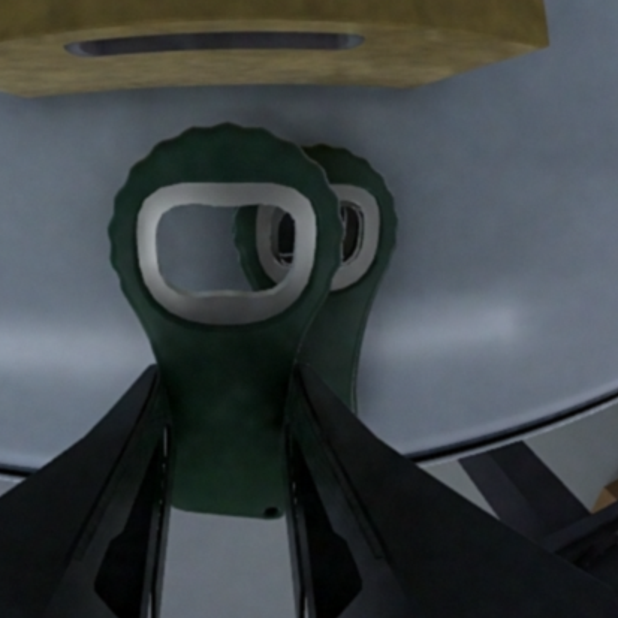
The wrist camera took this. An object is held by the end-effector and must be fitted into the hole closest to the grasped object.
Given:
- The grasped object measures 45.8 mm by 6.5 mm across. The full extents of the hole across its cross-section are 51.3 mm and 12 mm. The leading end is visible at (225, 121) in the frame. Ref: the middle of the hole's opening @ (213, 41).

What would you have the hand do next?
Swing the object's back end 8 deg nearer to the camera, pivoting on its leading end. Move the object 3.4 mm further from the camera. Then guide it straight in.

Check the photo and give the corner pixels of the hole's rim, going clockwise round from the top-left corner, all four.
(71, 43), (356, 35), (339, 49), (91, 56)

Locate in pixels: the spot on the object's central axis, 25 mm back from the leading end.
(228, 253)

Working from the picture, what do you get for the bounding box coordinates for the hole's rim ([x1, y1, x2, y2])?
[71, 35, 356, 56]

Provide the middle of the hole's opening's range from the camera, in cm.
8.4 cm

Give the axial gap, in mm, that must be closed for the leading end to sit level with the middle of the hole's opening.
15.7 mm

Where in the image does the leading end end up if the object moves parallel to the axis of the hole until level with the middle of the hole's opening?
(222, 36)

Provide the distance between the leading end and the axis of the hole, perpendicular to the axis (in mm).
3.8

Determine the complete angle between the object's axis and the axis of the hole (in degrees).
8
